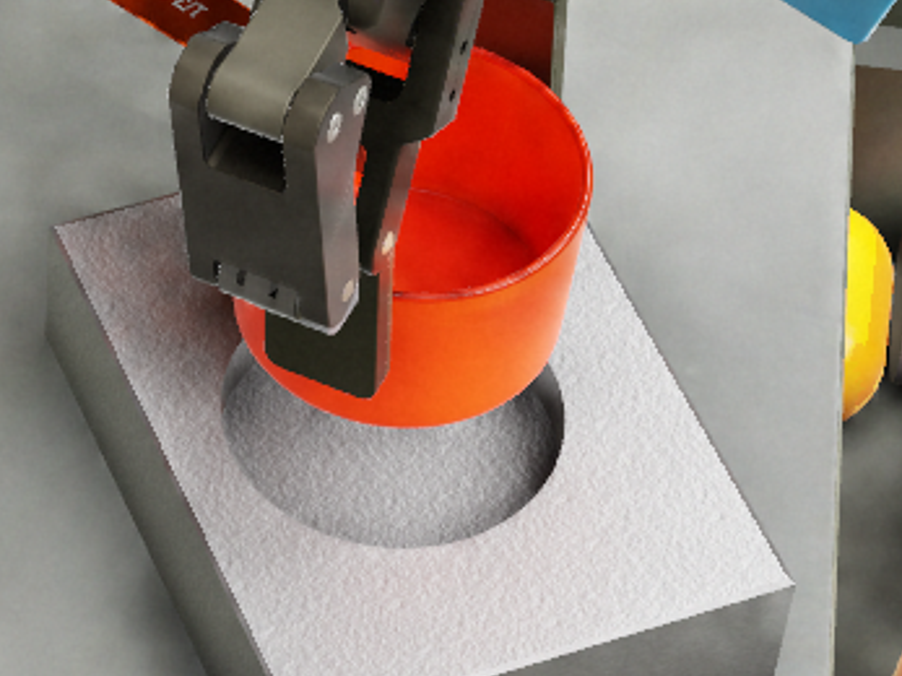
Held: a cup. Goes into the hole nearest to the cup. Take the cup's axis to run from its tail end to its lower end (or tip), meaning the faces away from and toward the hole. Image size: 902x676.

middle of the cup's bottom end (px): [397, 308]
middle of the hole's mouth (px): [393, 410]
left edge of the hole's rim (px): [221, 389]
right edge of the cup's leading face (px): [558, 327]
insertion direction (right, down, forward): [-0.09, 0.63, 0.78]
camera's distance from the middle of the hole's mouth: 88.8 cm
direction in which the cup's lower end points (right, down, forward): [-0.08, 0.64, 0.76]
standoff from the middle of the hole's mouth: 15.6 mm
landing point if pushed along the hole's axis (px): [390, 361]

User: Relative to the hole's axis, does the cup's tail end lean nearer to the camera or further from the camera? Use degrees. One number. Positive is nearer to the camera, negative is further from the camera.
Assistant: -1.1

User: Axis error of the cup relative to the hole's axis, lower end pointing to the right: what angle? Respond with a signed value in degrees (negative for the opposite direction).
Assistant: 0.2

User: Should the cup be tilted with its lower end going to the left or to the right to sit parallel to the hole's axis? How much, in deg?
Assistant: 0.2° left

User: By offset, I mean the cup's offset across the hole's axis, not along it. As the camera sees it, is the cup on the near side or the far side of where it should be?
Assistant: the far side

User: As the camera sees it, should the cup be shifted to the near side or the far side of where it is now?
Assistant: the near side
